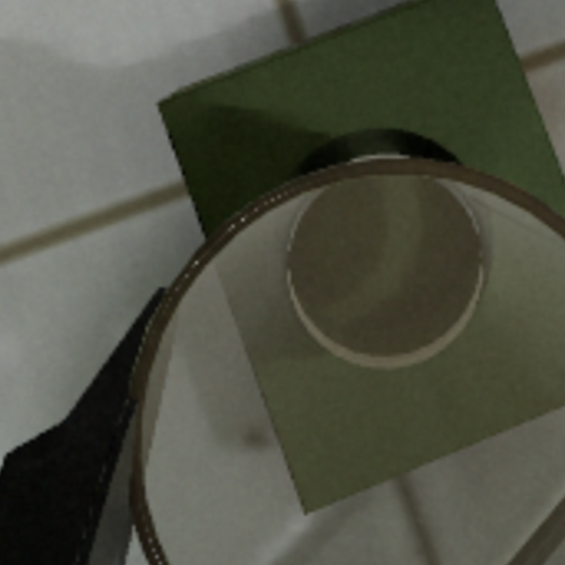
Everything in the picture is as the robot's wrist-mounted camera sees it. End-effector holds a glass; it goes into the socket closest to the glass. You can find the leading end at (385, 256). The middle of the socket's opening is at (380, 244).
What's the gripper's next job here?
Move the glass 1 mm left and 1 mm up in the image. Then push it straight in.
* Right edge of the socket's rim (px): (494, 242)
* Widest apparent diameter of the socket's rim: 235 px
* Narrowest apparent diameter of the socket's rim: 226 px
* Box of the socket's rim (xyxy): [265, 128, 493, 362]
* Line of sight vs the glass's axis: 13 deg
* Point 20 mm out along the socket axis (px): (382, 267)

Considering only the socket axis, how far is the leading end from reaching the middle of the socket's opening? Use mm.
Unclear from nearly end-on: roughly 1 to 27 mm. A side view would help.
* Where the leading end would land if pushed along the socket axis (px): (384, 249)
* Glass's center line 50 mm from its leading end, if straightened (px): (393, 330)
